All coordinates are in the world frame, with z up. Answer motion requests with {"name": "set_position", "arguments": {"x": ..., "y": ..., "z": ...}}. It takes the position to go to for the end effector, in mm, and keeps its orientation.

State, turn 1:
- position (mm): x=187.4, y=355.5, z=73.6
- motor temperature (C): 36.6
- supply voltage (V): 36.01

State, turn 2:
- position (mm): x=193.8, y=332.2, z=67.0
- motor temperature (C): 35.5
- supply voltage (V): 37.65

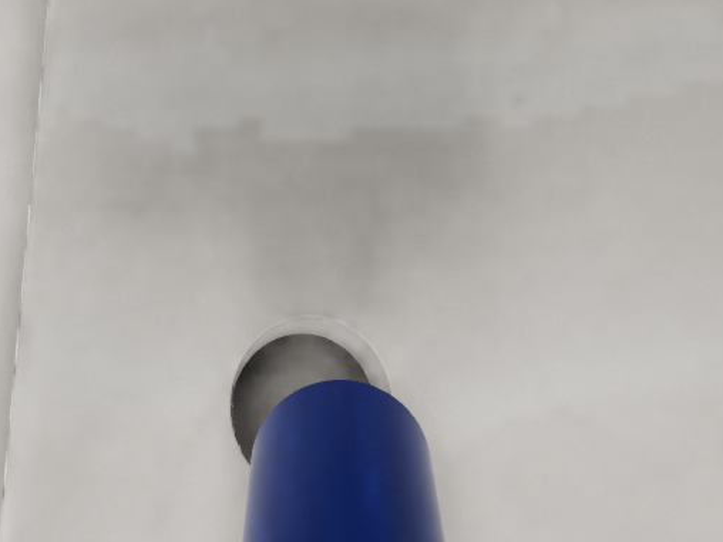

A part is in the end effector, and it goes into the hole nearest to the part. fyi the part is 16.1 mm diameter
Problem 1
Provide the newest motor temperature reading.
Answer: 35.5 C
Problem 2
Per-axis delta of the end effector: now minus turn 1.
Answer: x=6.4, y=-23.3, z=-6.6
